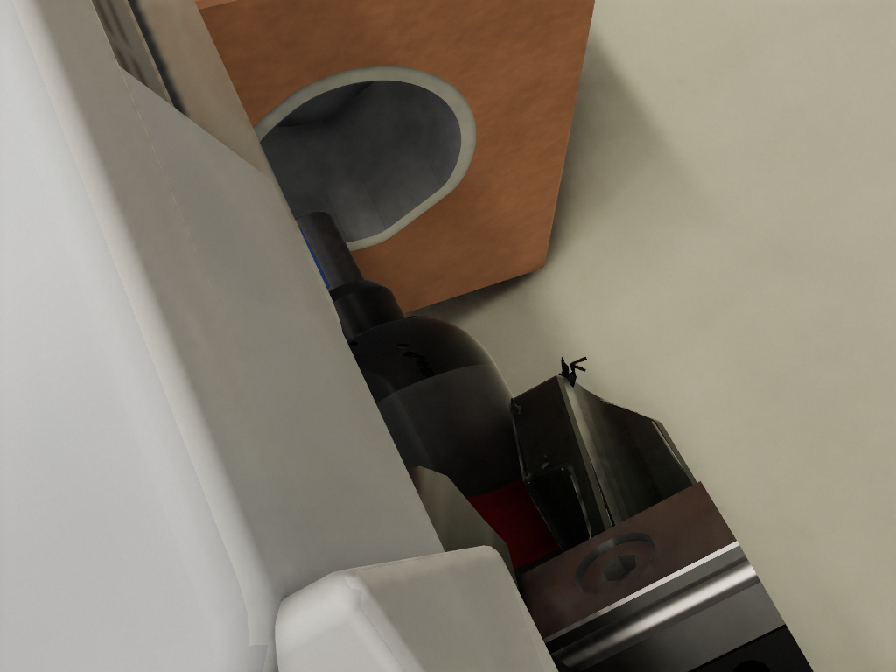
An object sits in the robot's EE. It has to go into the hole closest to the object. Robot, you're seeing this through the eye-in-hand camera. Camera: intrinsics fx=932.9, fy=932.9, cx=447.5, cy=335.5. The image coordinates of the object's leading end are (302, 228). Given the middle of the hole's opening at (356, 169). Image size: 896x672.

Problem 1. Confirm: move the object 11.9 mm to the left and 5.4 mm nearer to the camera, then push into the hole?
Not yet. That move goes the wrong way. Tilt the object's back end 4 degrees to the left and 13 degrees nearer to the camera, pivoting on its leading end. Move the object 11.9 mm to the right and 5.4 mm nearer to the camera. Then guide it straight in.
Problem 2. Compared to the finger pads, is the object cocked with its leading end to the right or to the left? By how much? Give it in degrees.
0 degrees
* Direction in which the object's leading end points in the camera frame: [-0.45, -0.85, 0.26]
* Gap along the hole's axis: 2.5 mm
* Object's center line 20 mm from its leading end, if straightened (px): (341, 324)
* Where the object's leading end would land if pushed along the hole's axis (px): (298, 217)
